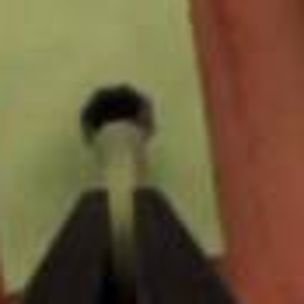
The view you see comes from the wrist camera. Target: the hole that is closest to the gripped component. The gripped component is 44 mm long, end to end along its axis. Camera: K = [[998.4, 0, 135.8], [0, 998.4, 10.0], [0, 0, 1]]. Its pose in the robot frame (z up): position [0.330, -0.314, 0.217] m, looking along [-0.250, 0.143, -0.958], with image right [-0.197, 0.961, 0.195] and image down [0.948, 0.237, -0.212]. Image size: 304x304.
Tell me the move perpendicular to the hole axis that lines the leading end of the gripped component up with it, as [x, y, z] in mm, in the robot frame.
[-2.7, -1.0, 0.9]
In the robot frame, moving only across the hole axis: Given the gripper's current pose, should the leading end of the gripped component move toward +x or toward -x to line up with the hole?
-x
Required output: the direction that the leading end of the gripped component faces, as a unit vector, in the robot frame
[-0.46, 0.06, -0.89]
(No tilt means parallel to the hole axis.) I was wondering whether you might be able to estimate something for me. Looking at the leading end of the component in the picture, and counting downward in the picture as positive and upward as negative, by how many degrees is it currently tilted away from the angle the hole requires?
-8.7°
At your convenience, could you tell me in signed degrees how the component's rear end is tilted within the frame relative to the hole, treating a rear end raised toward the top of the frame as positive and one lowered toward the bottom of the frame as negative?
-8.7°
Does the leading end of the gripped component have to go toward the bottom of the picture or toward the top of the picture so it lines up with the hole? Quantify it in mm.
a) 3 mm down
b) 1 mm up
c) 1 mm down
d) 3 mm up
d
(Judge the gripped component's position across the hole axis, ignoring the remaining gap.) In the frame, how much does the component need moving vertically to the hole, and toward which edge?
3 mm, toward the top edge
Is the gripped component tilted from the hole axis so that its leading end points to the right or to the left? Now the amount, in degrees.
4.4 deg right
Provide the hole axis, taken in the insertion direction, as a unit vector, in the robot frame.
[-0.31, 0.02, -0.95]
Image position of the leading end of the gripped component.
(119, 143)
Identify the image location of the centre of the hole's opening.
(117, 121)
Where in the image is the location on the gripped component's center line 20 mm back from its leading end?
(121, 202)
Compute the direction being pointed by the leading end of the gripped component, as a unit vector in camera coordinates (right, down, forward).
[-0.03, -0.23, 0.97]
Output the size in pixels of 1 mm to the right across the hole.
6.9
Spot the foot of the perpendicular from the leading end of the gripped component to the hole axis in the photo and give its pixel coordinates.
(118, 122)
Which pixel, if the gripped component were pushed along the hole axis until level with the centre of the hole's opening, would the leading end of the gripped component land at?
(119, 142)
